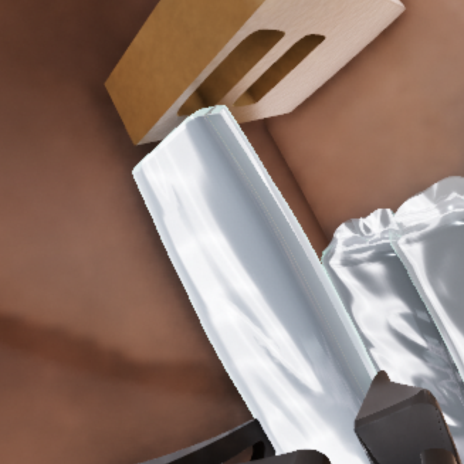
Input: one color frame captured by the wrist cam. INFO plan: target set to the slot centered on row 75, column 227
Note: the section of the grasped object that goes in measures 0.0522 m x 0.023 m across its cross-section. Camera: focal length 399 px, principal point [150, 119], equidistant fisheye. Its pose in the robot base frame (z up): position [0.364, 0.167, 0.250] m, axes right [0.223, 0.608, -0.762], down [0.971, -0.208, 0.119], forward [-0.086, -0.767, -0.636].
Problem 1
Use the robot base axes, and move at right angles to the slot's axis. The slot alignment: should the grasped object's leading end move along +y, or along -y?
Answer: +y

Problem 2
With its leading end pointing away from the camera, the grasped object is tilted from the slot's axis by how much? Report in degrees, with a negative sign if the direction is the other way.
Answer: -1.5

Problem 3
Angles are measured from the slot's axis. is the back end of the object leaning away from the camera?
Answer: yes

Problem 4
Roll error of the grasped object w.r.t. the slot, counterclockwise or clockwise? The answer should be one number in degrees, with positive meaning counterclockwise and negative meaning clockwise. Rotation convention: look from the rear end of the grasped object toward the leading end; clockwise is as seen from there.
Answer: -5.3

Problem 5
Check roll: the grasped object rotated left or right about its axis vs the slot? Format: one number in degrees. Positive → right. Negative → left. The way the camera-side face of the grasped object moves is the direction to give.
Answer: +5.3

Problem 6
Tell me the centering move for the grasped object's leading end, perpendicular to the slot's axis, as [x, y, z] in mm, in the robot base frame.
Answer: [-13.9, 34.9, -4.6]

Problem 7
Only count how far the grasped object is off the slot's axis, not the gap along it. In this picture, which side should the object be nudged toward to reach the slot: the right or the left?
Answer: It should be nudged toward the right.

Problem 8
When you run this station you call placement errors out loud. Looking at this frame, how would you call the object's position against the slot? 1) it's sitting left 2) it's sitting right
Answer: 1

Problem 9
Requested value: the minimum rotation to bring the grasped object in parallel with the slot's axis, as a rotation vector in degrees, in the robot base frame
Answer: [1, -2, 0]

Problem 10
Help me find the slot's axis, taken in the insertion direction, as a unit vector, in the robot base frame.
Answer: [-0.93, -0.37, 0.00]

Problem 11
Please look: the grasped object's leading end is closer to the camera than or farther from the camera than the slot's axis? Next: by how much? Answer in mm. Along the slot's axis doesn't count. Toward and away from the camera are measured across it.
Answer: farther, 20 mm

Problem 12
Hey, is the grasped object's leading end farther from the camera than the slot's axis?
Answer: yes

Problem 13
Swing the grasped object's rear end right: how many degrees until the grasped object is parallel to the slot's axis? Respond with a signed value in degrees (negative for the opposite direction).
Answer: -1.3

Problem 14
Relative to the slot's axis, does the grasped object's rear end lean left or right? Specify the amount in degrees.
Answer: right, 1.3°

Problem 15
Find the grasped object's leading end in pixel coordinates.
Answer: [174, 140]

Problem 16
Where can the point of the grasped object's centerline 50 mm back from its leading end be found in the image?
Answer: [232, 243]

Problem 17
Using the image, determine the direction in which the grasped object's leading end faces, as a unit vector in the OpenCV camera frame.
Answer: [-0.46, -0.82, 0.34]

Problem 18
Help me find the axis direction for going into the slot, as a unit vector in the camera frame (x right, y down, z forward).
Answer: [-0.43, -0.82, 0.36]

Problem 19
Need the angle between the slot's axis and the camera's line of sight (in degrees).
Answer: 68.8°

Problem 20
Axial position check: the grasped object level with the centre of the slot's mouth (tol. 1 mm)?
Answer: no

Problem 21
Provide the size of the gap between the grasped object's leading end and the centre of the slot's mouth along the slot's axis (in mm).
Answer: 6 mm

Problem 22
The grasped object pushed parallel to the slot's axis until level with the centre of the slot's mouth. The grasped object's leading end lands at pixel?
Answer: [168, 129]

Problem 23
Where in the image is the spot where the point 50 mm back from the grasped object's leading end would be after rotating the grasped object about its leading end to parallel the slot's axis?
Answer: [230, 244]
